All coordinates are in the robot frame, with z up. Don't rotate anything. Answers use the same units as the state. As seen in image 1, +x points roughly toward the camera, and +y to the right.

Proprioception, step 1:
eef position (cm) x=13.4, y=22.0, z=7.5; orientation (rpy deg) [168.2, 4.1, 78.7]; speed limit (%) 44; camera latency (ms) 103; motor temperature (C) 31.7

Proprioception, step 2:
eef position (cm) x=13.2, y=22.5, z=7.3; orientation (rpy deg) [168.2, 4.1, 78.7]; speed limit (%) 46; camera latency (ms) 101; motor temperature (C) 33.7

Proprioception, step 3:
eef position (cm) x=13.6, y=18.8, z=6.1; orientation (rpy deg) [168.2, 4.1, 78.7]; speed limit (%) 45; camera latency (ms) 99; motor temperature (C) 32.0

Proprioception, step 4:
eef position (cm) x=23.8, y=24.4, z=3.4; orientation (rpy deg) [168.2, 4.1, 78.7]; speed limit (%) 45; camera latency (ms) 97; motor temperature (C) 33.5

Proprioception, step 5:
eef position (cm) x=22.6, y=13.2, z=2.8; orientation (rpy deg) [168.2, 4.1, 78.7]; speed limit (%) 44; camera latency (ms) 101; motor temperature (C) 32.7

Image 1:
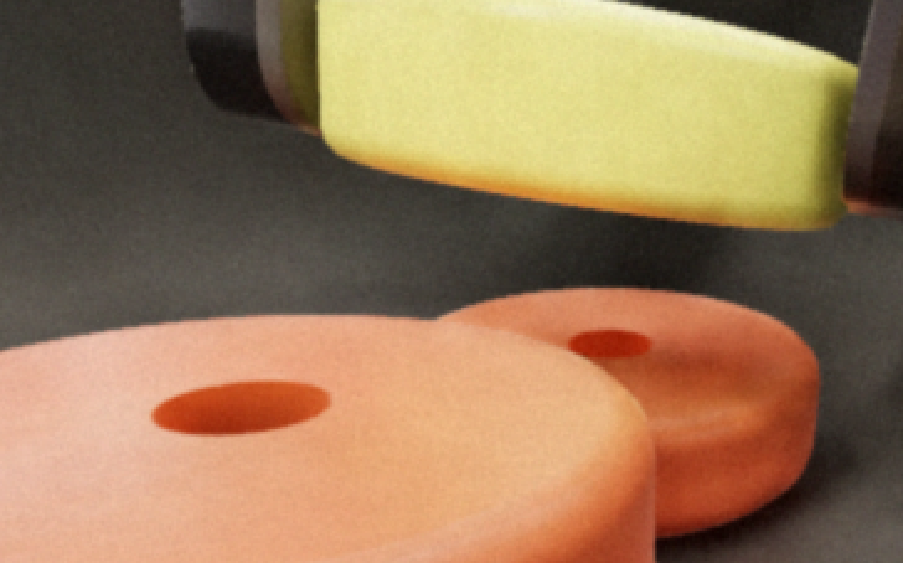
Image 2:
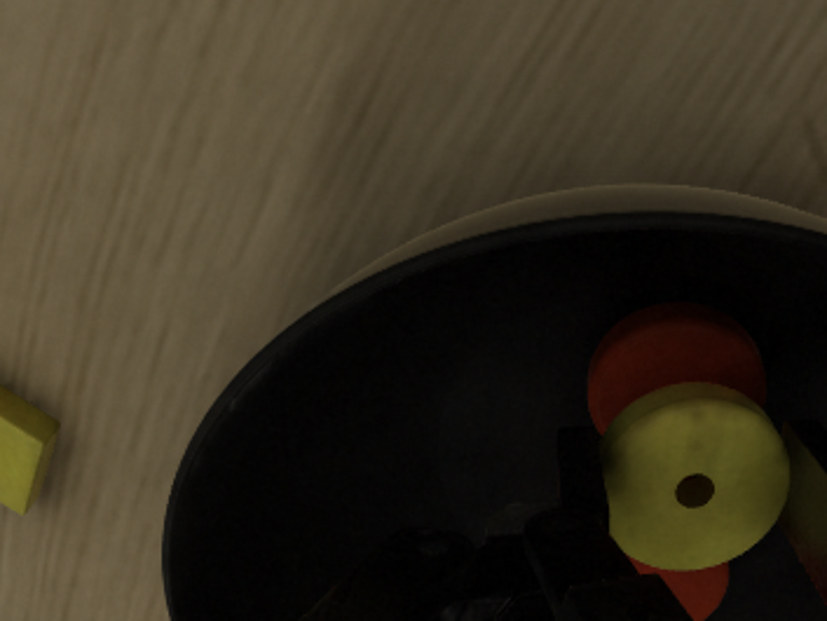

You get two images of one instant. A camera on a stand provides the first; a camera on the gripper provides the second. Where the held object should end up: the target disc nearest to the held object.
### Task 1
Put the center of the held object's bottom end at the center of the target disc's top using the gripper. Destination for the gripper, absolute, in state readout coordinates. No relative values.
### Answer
x=21.9, y=13.3, z=1.5
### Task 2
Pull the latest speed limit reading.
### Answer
44%
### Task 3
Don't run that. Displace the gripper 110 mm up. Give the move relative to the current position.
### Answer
x=0.0, y=0.0, z=11.0
